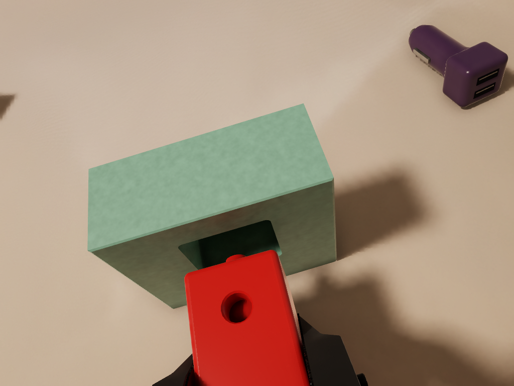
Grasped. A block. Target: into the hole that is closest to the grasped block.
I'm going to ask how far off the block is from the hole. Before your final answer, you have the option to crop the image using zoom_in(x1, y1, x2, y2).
zoom_in(110, 126, 370, 386)
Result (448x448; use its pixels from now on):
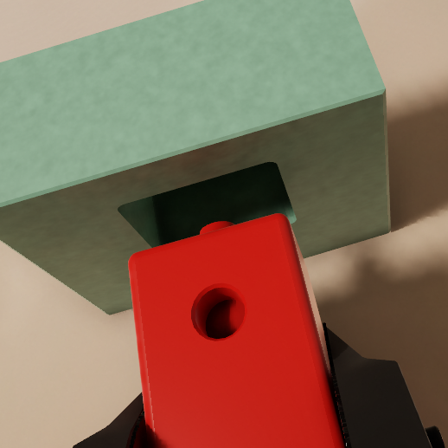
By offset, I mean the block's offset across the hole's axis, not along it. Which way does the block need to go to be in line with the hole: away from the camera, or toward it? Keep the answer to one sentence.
It needs to go away from the camera.
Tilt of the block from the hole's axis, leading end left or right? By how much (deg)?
1° right
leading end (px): (216, 226)
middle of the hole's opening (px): (214, 215)
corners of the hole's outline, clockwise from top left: (114, 207), (275, 159), (297, 222), (164, 260)
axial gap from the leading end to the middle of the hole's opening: 4.0 mm
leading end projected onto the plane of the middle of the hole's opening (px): (213, 211)
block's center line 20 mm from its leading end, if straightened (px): (234, 308)
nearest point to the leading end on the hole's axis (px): (217, 230)
